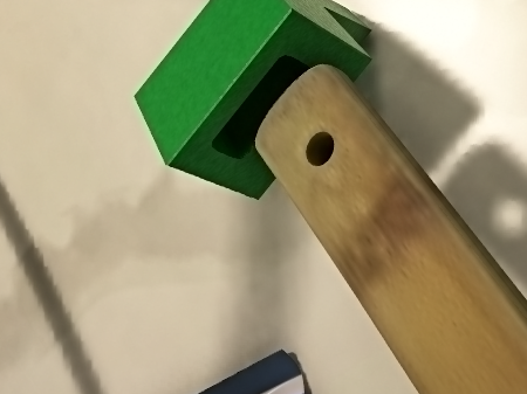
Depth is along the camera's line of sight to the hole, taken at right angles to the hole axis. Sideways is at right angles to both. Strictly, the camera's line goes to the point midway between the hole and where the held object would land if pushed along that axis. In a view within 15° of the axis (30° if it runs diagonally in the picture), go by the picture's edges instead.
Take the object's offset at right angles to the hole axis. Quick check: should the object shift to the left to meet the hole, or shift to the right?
It should shift to the left.

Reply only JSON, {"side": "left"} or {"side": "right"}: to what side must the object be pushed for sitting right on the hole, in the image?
{"side": "left"}

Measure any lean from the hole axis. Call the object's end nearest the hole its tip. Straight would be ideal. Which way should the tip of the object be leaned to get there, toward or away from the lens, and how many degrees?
Away from the lens, 6°

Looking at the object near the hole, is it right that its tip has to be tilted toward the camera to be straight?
No

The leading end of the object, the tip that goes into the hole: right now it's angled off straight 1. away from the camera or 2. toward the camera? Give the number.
2
